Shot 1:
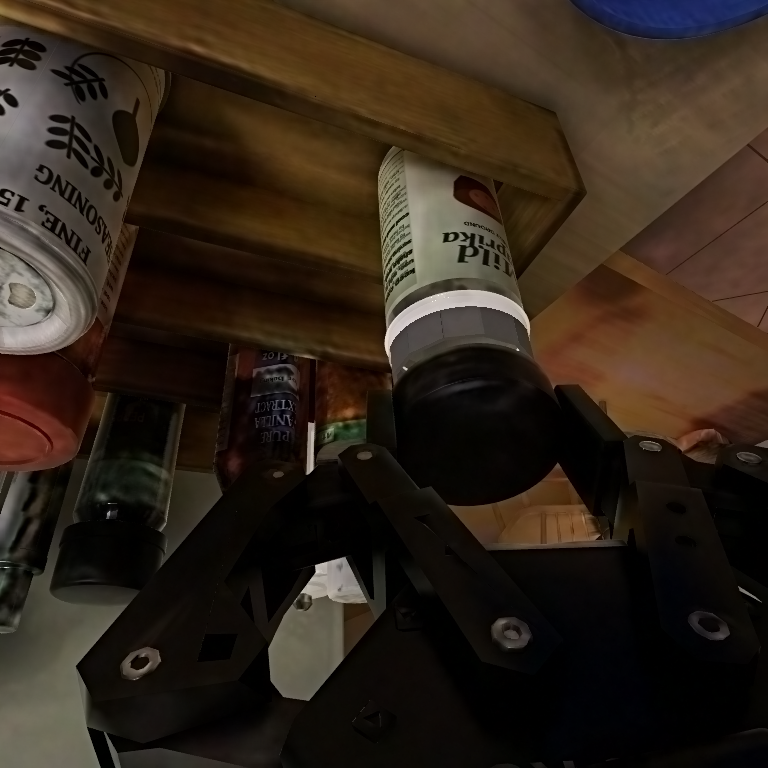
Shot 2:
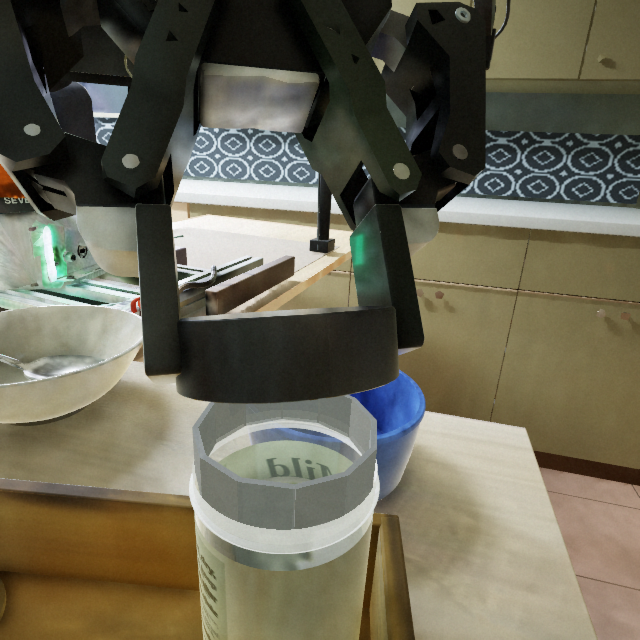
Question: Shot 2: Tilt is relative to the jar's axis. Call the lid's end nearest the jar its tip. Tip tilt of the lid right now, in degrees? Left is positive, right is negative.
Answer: -5°
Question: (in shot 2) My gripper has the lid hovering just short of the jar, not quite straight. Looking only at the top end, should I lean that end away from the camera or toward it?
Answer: Toward the camera.
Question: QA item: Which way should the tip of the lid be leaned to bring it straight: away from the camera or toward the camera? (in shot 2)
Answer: The tip should be leaned 18° away from the camera.
